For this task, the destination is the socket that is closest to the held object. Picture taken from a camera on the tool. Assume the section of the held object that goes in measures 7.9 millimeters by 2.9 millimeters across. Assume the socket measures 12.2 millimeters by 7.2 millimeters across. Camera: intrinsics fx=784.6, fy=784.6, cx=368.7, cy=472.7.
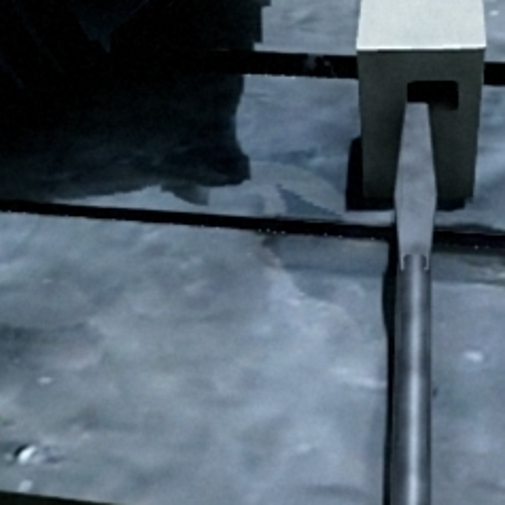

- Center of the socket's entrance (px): [432, 96]
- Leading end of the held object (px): [416, 104]
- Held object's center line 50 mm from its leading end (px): [414, 272]
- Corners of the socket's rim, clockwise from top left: [406, 81], [460, 80], [458, 111], [406, 112]
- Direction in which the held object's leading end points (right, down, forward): [0.04, -0.88, 0.46]
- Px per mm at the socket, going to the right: 4.4
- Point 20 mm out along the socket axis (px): [432, 145]
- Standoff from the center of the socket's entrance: 3.3 mm
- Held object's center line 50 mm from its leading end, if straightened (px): [413, 243]

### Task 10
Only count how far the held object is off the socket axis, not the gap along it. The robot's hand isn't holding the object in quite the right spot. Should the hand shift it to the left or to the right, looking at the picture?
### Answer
It should shift it to the right.

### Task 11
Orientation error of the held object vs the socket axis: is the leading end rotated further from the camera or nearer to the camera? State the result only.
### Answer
Nearer
